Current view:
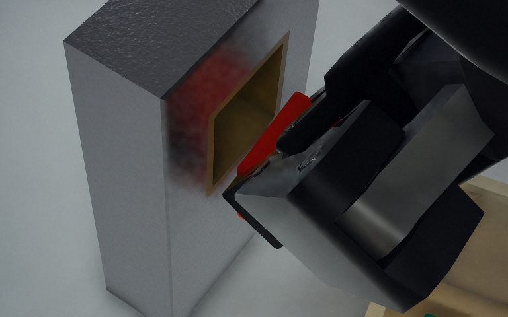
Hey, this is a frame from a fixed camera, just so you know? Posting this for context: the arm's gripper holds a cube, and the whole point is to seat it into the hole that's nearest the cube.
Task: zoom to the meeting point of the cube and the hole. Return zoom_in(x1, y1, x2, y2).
zoom_in(110, 0, 400, 290)
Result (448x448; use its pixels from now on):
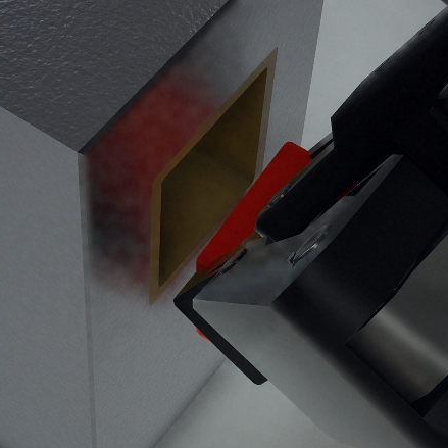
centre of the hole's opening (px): (211, 180)
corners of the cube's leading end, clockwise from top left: (287, 137), (278, 221), (193, 333), (193, 258)
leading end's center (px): (239, 238)
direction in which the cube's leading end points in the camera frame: [-0.83, -0.50, 0.25]
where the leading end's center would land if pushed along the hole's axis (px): (216, 224)
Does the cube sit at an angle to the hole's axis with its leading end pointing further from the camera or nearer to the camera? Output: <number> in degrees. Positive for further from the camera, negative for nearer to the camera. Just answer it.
-2.4
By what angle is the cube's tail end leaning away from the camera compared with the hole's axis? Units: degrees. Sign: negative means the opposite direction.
2.4
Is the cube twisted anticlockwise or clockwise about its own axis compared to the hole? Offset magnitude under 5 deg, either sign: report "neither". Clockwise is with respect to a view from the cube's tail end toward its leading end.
anticlockwise
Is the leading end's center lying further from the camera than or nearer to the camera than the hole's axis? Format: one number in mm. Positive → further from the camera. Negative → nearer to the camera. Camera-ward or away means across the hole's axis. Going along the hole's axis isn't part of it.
15
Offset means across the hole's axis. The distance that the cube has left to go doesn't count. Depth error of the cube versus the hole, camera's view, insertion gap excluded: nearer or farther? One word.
farther
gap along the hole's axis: 5 mm
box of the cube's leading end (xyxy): [193, 137, 287, 333]
